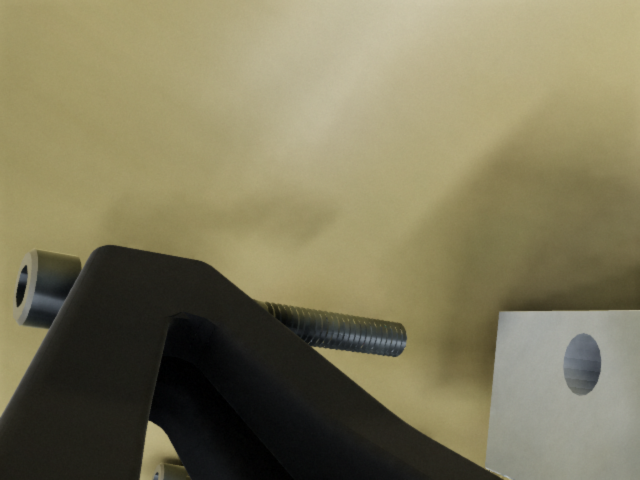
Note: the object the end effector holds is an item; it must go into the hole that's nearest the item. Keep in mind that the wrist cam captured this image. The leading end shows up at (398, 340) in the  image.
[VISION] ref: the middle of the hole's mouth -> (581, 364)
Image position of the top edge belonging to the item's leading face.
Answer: (400, 322)

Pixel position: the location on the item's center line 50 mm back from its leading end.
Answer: (38, 288)

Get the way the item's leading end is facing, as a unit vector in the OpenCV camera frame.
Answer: [0.83, 0.18, 0.53]

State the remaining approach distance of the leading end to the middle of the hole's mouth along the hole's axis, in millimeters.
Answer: 28.8 mm

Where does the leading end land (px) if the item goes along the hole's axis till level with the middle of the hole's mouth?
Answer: (573, 362)

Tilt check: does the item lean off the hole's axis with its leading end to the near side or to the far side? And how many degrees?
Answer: Far side, 18°

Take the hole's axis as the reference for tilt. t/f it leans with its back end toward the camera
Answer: true

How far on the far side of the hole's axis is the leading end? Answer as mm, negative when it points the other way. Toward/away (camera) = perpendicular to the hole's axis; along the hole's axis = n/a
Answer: 2.1

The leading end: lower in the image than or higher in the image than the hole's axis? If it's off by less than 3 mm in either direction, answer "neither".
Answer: neither
